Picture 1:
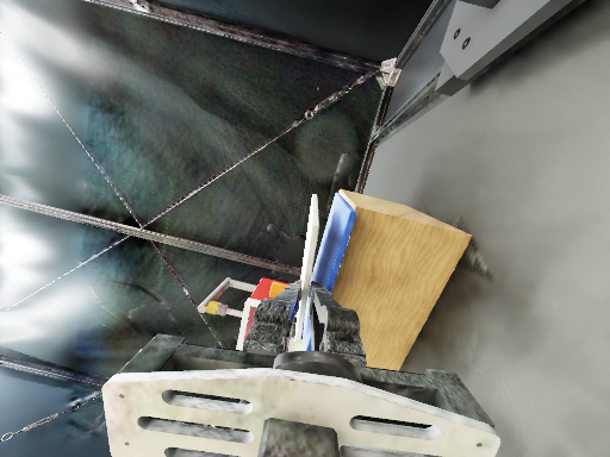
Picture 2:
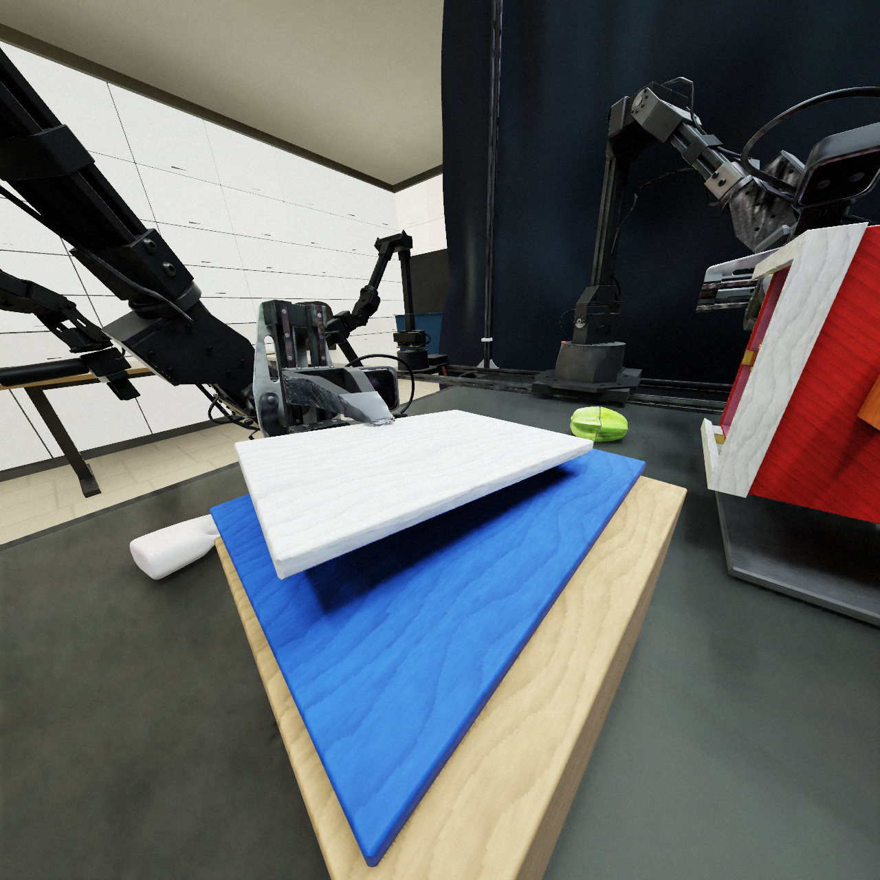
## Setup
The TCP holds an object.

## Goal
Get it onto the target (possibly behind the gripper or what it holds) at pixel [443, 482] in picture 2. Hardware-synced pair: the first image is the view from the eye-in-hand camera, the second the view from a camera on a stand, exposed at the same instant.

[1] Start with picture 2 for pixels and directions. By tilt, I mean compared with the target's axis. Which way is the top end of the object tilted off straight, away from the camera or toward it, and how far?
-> Away from the camera, 6.1 degrees

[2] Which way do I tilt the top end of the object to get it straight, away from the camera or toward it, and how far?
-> Toward the camera, 6.1 degrees

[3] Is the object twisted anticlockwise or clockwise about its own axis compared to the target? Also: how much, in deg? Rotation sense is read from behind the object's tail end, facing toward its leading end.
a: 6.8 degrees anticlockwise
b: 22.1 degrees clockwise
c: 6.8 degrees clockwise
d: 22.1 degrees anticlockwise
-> c

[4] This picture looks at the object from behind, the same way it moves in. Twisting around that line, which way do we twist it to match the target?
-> Counterclockwise.

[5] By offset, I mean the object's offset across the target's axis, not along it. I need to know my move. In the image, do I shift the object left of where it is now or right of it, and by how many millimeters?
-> Right of it, 11.1 mm

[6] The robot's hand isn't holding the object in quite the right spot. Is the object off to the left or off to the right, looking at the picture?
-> It's off to the left.

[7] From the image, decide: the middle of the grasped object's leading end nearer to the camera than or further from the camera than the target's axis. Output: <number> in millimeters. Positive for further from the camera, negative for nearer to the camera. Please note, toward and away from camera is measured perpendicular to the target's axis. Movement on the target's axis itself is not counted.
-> 3.3

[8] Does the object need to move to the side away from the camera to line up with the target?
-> No

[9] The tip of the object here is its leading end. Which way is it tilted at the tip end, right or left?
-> left
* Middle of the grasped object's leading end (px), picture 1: (309, 262)
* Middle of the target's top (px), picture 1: (320, 266)
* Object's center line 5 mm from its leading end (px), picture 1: (305, 262)
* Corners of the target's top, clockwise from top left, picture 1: (335, 191), (350, 210), (299, 370), (306, 292)
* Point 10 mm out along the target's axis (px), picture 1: (312, 264)
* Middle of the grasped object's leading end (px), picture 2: (417, 453)
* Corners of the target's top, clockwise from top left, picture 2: (206, 508), (457, 414), (647, 461), (365, 869)
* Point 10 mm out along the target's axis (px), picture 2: (442, 464)
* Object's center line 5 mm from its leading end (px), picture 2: (417, 443)
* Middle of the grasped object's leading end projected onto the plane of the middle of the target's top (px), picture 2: (420, 480)
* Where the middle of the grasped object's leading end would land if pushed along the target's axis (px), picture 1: (322, 265)

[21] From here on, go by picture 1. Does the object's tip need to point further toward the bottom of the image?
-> Yes

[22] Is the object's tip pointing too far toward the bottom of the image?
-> No
